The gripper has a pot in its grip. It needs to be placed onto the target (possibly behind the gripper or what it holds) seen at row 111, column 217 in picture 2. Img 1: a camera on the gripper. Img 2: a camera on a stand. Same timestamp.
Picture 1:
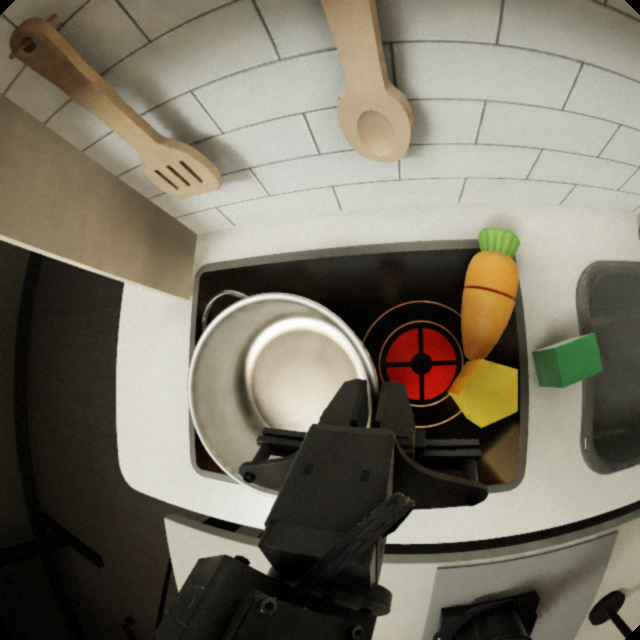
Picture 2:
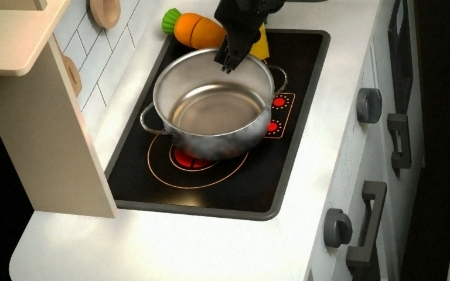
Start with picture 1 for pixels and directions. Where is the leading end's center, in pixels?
(302, 388)
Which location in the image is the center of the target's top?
(342, 372)
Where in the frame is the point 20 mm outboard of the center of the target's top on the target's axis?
(337, 372)
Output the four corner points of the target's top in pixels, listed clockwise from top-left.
(199, 272), (505, 246), (516, 482), (196, 468)
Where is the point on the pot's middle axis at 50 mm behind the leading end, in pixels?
(270, 401)
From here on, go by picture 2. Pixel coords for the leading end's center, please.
(218, 123)
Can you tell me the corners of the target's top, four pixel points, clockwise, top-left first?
(175, 29), (324, 33), (269, 213), (98, 198)
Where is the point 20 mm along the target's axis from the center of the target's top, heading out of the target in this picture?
(213, 98)
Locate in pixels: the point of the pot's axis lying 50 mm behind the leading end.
(213, 91)
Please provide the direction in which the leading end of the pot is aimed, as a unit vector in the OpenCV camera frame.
[0.10, 0.64, 0.76]
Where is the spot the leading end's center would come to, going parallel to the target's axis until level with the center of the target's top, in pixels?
(220, 130)
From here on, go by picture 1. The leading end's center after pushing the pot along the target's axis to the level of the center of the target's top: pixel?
(306, 387)
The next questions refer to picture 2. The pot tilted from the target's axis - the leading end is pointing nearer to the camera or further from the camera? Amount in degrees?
further, 6°
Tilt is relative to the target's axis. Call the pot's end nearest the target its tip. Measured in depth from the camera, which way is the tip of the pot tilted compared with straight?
Away from the camera
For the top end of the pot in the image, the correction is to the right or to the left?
left
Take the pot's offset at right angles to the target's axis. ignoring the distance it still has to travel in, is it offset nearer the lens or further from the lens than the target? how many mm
nearer the lens, 29.8 mm
